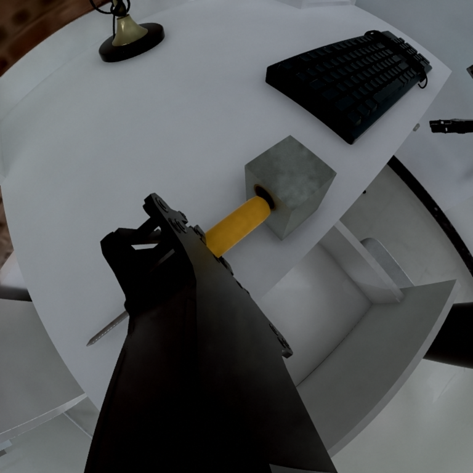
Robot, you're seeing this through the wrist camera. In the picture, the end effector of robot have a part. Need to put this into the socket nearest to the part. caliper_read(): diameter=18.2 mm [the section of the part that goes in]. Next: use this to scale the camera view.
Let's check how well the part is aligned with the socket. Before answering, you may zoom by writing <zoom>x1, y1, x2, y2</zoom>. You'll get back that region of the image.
<zoom>170, 160, 300, 290</zoom>
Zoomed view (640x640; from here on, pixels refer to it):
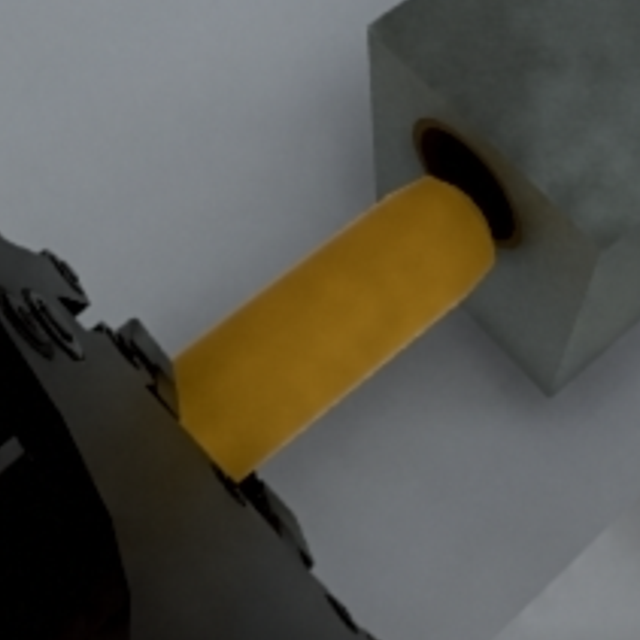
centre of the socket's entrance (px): (466, 184)
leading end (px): (467, 214)
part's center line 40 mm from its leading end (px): (247, 386)
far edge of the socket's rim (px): (448, 199)
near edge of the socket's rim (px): (486, 167)
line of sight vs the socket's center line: 69°
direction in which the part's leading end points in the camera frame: [0.77, -0.61, 0.16]
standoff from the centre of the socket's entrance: 2.5 mm
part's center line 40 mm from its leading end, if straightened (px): (248, 387)
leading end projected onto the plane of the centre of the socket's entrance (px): (480, 203)
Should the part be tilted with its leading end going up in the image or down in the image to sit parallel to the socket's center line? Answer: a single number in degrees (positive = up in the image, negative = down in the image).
0
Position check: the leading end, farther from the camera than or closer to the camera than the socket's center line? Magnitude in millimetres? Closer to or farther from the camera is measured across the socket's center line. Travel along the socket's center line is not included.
farther, 0.3 mm
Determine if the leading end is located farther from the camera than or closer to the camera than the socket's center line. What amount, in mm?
farther, 0.3 mm
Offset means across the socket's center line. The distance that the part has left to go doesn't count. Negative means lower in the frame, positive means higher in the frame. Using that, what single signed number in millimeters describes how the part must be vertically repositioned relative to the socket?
+3.4 mm
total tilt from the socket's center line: 1°
